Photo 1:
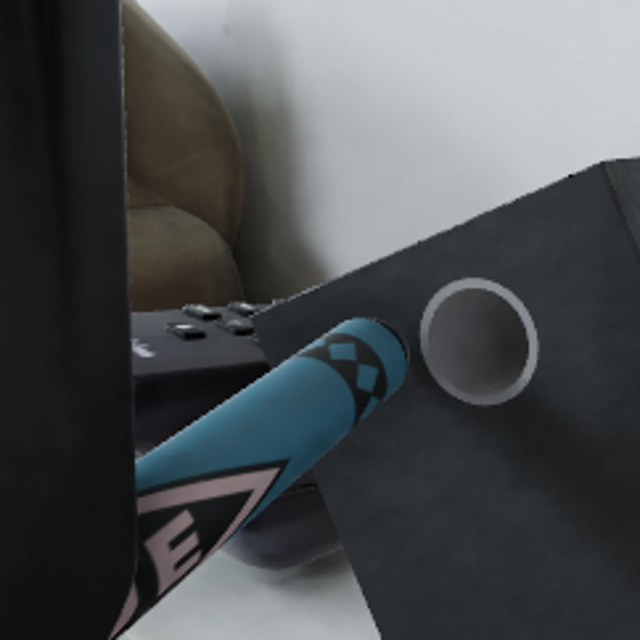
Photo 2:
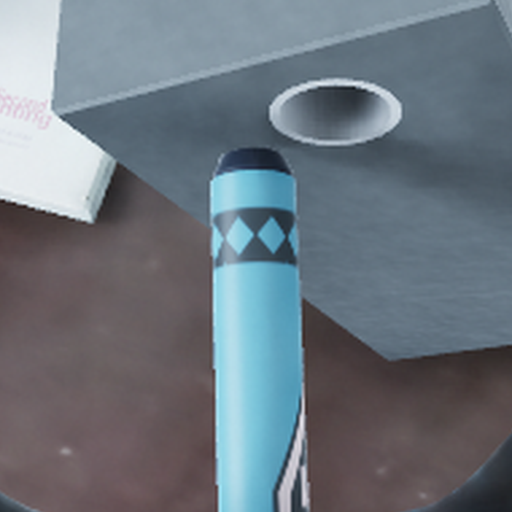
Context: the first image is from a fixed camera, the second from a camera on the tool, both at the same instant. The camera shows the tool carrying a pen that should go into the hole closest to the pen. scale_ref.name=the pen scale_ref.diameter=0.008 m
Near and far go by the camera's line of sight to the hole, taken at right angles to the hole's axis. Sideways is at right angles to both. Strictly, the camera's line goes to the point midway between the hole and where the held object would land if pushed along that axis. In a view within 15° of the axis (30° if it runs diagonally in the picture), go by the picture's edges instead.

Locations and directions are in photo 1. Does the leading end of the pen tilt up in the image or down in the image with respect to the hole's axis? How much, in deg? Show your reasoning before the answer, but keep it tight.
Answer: Leading end at (384, 345)
20 mm back along its center line: (246, 452)
If it were straight, that would be at (234, 410)
The difference has a component of 43.6 px down in the image
At about 13.49 px/mm, that's 43.6 / 13.49 = 3.2 mm
Its back end leans asin(3.2 / 20) = 9° that way, so its leading end points up in the image
=> 9 degrees up
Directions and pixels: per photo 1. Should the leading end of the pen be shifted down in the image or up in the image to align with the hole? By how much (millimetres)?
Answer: 3.6 mm down
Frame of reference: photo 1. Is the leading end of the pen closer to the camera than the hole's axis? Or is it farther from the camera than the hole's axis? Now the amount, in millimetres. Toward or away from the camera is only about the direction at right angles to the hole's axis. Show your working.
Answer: Photo 1: leading end at (384, 345), hole at (477, 342)
Photo 2: leading end at (252, 151), hole at (335, 114)
Let g be the gap along the axis, d the offset away from photo 1's camera, and s the offset downward in photo 1
s ≈ -3.6 mm
In photo 1 it looks 8.0 mm out along the axis: 0.5 g + 0.87 d + 0.04 s = 8.0
In photo 2 it looks 3.4 mm out along the axis: 0.87 g + 0.22 d + 0.44 s = 3.4
Solving: g = 3.9 mm, d = 7.1 mm
=> 7.1 mm farther
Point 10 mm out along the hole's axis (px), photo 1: (425, 369)
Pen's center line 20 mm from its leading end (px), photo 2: (258, 361)
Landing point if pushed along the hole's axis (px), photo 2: (252, 115)
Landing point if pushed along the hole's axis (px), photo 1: (405, 336)
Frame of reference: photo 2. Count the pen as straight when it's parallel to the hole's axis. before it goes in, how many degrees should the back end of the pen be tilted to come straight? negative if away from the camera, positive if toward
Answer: +9°
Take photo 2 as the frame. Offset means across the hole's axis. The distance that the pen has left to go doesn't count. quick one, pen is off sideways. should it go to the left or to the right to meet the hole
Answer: to the right
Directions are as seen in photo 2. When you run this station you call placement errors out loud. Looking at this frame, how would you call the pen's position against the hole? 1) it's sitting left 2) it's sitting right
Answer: 1
